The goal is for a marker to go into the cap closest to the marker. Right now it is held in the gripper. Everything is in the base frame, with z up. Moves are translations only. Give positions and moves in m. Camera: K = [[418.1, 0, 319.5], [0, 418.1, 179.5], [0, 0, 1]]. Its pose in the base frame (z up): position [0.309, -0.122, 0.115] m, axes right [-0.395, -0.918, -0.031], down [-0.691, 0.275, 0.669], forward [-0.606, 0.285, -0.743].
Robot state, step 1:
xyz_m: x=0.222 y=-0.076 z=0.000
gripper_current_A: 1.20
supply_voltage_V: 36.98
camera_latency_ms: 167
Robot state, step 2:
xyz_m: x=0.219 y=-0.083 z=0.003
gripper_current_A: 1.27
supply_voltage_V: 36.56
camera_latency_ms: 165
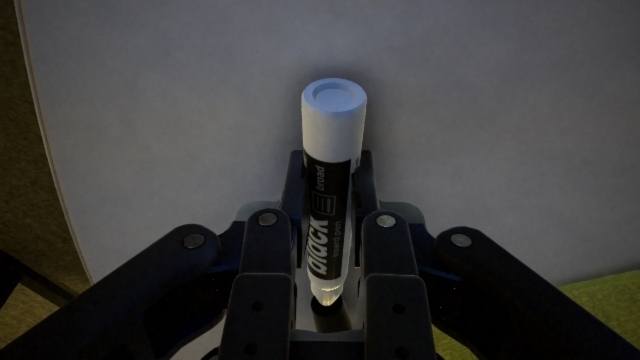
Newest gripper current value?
1.27 A
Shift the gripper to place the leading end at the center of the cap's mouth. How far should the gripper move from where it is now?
x=-0.002 y=0.001 z=0.002
